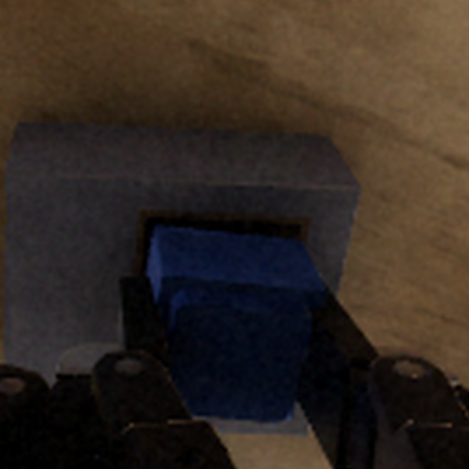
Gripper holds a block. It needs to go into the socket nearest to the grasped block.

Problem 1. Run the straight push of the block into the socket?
No. Turn the block 4° counterclockwise, as seen from its back end. Then push it straight in.
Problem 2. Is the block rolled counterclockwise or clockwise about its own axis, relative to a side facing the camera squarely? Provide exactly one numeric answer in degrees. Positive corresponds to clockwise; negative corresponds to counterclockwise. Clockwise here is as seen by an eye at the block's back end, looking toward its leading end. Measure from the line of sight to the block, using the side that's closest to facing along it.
22
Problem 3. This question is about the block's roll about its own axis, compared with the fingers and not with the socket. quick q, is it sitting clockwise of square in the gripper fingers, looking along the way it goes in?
yes
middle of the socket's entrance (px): (215, 285)
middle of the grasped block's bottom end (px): (215, 295)
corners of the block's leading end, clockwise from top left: (154, 224), (303, 239), (271, 360), (133, 346)
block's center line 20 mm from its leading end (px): (230, 353)
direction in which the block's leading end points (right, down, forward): [0.01, -0.41, 0.91]
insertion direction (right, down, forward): [0.02, -0.43, 0.90]
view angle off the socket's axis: 36°
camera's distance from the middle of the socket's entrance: 18.2 cm
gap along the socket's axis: 3.4 mm
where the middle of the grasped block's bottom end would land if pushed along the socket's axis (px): (213, 286)
